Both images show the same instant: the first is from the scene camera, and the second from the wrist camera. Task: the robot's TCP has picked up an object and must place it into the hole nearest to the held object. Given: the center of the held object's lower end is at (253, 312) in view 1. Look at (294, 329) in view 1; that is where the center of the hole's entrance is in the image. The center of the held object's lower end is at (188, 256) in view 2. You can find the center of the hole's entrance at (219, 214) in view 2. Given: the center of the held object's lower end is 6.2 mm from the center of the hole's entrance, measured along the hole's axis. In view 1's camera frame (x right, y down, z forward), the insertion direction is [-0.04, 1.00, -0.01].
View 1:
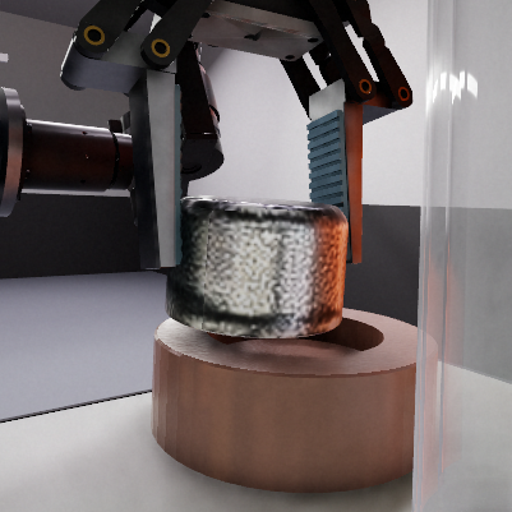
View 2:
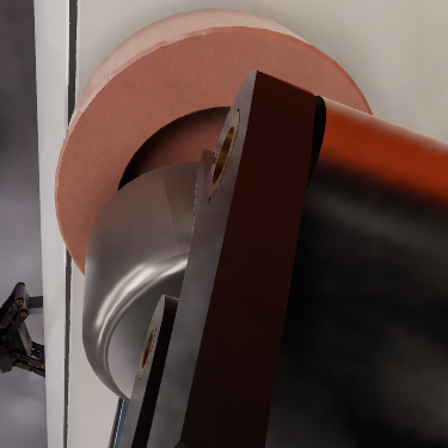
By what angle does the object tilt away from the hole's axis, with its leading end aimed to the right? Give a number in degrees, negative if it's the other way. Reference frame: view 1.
-2
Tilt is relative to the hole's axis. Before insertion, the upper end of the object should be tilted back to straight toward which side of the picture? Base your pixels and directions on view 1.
Left
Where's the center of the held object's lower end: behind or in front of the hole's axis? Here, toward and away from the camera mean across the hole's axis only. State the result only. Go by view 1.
In front
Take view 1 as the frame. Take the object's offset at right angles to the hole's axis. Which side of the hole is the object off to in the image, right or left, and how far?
Left, 15.2 mm
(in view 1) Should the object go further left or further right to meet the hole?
right
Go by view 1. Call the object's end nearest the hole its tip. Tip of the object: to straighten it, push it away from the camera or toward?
Toward
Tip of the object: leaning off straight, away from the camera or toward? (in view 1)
Away
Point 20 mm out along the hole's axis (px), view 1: (296, 275)
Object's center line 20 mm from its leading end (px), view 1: (257, 257)
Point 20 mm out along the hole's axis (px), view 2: (229, 250)
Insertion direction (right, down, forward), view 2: [-0.08, -0.65, 0.76]
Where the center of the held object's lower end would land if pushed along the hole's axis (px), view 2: (186, 246)
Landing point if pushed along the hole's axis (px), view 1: (253, 329)
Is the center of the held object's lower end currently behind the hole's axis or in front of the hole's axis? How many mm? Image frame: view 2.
8.9 mm behind
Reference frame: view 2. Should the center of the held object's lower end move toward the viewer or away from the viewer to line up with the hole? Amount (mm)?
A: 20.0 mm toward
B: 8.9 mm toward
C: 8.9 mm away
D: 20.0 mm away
B
